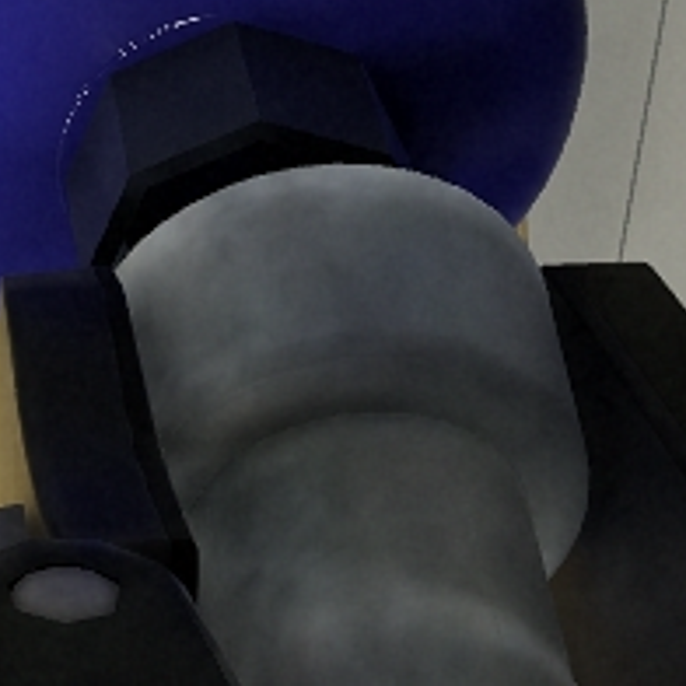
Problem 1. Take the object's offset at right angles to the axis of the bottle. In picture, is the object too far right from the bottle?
Yes
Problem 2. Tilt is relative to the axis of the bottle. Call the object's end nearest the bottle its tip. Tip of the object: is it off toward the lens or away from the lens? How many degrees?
Toward the lens, 6°
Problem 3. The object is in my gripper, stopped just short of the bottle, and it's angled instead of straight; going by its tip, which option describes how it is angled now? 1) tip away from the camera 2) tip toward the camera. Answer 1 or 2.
2
